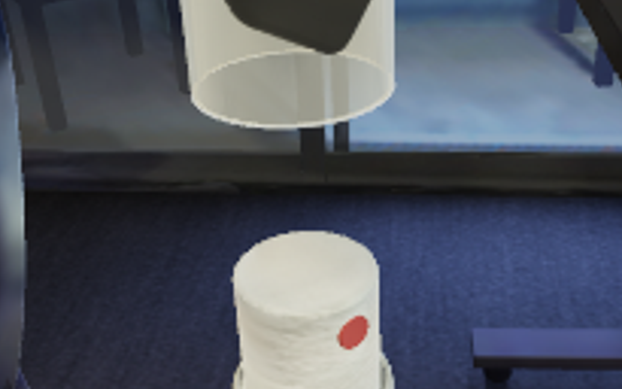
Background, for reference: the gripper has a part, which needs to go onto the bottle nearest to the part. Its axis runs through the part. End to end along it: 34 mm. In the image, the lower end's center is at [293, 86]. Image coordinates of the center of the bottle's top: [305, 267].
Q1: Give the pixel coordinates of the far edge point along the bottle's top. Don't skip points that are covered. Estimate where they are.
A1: [302, 228]
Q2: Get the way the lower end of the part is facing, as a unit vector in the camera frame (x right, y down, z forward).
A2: [0.04, 0.87, 0.50]
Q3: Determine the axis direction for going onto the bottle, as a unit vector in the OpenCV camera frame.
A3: [0.05, 0.87, 0.50]
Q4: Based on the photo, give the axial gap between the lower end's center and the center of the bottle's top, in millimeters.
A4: 21.6 mm
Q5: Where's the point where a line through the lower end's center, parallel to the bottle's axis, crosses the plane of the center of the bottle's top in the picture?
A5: [305, 251]
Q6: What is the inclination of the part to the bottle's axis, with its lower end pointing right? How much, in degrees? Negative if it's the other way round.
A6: -0.7
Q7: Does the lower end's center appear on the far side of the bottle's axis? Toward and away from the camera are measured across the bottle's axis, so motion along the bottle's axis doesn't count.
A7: Yes
